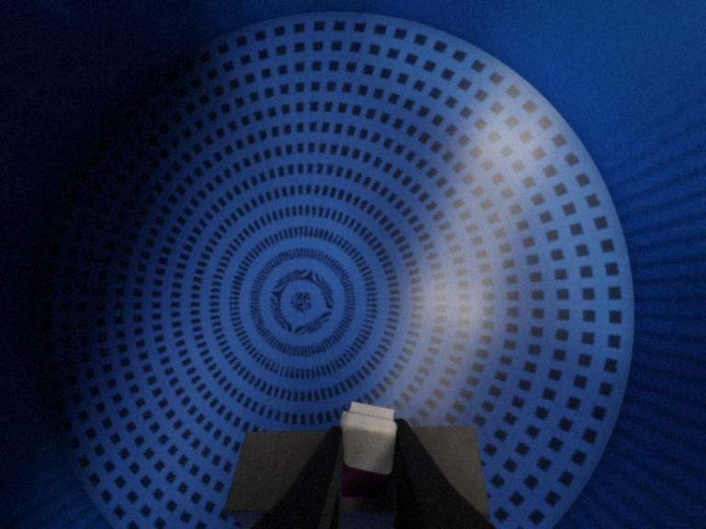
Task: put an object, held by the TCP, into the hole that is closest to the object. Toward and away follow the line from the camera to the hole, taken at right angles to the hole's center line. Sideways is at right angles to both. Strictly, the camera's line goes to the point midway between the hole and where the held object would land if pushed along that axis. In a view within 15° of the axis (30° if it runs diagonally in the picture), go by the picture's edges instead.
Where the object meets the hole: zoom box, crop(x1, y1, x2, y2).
crop(280, 359, 450, 529)
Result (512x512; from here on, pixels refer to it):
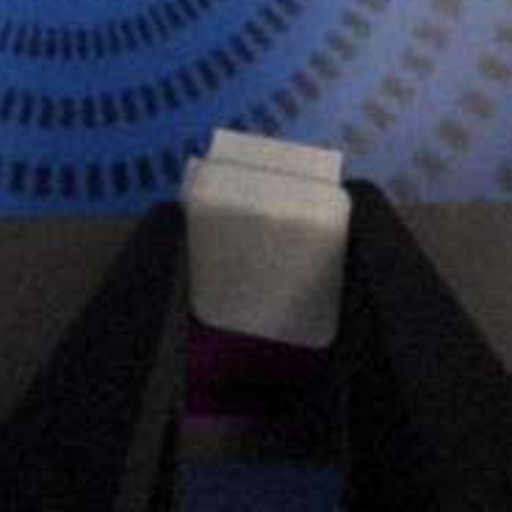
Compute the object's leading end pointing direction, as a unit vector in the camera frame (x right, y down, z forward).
[0.01, 0.78, 0.63]
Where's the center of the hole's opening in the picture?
[226, 370]
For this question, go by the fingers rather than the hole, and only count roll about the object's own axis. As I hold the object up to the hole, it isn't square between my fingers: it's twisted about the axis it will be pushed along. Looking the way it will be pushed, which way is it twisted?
Clockwise
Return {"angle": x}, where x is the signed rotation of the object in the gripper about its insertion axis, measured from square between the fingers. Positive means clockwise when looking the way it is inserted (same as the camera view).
{"angle": 10}
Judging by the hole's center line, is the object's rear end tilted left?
No
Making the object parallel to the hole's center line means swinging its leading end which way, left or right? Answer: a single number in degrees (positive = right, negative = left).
11
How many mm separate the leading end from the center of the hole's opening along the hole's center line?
8.7 mm
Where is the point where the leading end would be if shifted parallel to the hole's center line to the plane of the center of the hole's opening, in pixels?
[282, 341]
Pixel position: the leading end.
[266, 304]
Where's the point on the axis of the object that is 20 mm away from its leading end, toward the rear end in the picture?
[270, 195]
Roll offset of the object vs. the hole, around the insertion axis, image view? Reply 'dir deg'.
cw 8
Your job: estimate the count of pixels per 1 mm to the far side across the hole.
10.5
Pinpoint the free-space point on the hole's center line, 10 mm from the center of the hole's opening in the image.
[204, 329]
